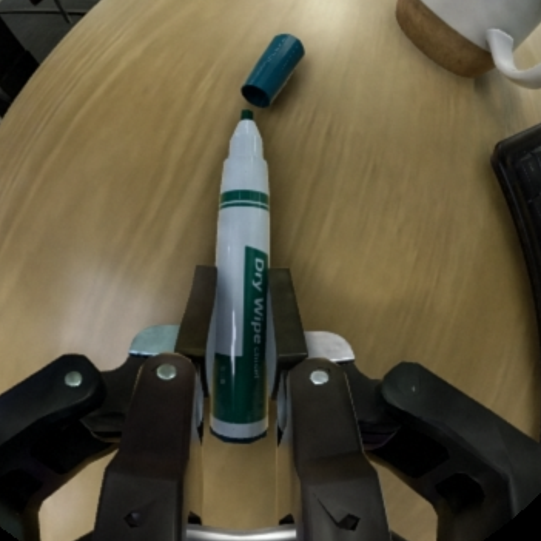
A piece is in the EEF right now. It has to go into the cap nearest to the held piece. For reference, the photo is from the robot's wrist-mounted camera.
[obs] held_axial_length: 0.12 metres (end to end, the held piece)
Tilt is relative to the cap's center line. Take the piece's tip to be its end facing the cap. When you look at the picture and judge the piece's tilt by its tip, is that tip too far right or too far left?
The tip is too far left.
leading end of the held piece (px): [246, 109]
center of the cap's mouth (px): [255, 96]
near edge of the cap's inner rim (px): [260, 89]
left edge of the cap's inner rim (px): [242, 88]
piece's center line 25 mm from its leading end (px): [244, 165]
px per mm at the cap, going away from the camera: 1.3
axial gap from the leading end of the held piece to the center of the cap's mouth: 8 mm
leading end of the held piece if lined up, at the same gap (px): [246, 110]
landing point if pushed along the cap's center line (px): [255, 95]
